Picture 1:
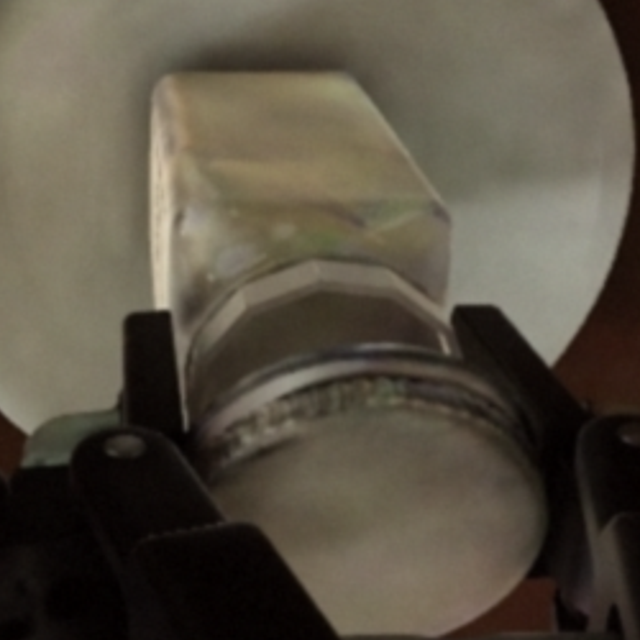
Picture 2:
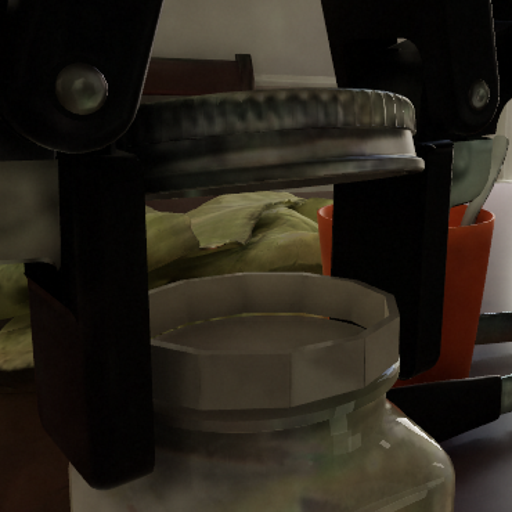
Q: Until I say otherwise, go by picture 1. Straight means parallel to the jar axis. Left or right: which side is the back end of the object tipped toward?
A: Left

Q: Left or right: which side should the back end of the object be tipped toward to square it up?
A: Right

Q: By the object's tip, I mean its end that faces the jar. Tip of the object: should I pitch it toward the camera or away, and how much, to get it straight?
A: Away, 10°
